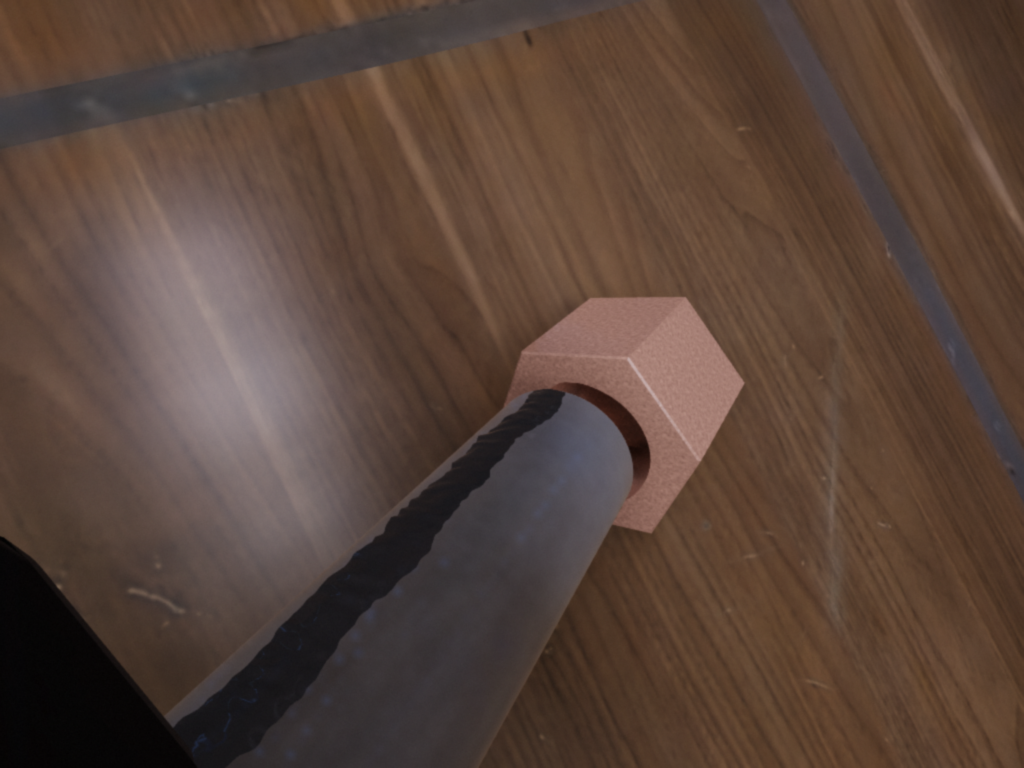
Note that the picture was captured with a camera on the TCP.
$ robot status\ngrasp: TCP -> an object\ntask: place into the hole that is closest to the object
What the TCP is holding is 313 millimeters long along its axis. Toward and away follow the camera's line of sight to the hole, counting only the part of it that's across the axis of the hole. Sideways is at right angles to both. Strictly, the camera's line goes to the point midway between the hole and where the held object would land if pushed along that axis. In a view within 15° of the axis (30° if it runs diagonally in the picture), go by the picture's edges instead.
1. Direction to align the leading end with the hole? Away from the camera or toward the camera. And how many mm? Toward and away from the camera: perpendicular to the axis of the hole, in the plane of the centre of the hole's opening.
Away, 15 mm

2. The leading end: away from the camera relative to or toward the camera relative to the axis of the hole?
Toward

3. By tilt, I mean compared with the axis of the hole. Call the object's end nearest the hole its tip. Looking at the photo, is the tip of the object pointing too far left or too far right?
It's pointing too far left.

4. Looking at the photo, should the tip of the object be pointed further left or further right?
It should be pointed further right.

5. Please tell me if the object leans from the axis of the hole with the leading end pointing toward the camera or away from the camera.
Away

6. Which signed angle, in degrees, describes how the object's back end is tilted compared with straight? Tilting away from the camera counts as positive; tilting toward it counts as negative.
-6°
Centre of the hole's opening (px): (586, 444)
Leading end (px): (561, 457)
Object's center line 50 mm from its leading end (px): (477, 564)
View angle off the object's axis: 39°
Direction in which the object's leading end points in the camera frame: [0.46, -0.39, 0.80]
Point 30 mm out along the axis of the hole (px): (544, 493)
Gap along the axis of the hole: 28 mm
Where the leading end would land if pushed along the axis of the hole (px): (600, 413)
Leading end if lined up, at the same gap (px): (547, 489)
